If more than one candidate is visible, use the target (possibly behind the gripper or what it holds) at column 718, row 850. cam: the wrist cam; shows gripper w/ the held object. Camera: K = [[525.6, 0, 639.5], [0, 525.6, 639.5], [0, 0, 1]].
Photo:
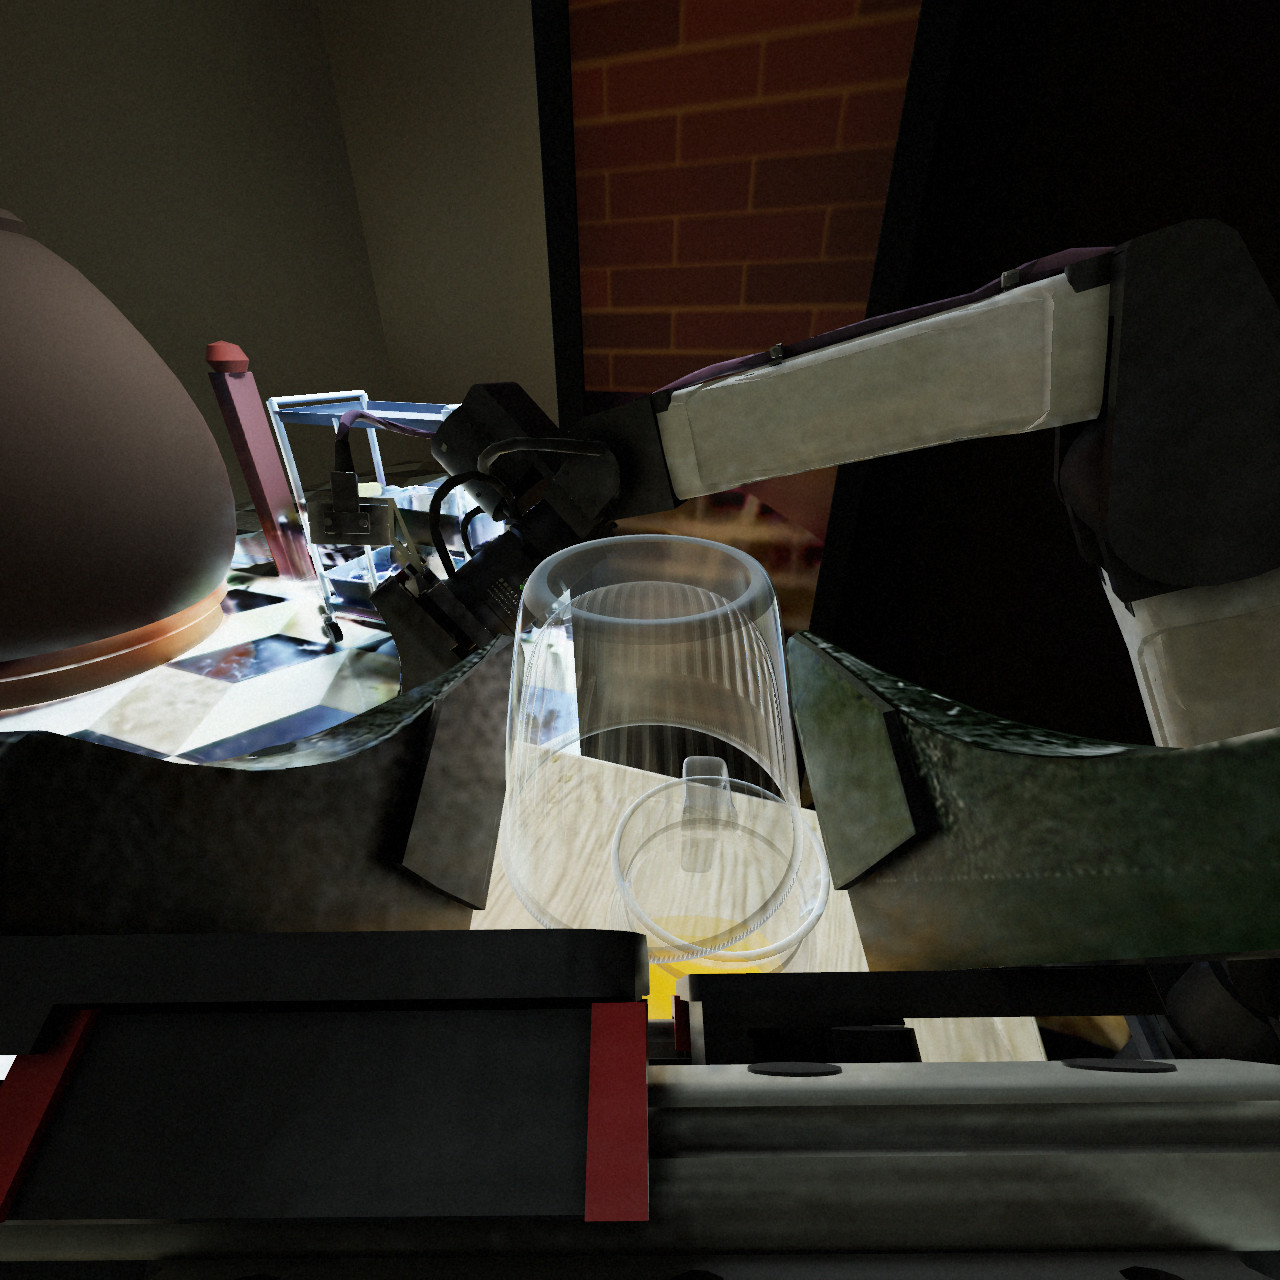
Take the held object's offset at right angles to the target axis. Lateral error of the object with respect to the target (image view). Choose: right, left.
Left

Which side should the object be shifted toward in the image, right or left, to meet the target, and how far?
Right, 22.7 mm

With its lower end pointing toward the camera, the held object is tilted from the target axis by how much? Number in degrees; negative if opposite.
-1

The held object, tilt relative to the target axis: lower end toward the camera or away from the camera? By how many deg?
away, 1 degree

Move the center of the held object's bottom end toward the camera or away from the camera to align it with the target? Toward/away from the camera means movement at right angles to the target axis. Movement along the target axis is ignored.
away

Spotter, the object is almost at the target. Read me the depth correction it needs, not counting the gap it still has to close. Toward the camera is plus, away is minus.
-16.5 mm

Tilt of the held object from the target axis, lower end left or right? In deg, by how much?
right, 1 degree

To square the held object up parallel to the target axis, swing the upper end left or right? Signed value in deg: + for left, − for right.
-1
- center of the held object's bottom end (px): [650, 814]
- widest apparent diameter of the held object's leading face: 303 px
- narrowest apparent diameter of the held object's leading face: 244 px
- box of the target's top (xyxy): [611, 774, 828, 959]
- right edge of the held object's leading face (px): [801, 828]
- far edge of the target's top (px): [718, 774]
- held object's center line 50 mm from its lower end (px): [649, 675]
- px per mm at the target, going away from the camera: 2.3
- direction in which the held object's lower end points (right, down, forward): [0.02, 0.87, 0.50]

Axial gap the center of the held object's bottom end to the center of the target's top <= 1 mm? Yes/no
no
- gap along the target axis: 32.4 mm
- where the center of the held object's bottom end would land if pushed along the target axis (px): [649, 884]
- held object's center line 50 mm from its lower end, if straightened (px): [653, 674]
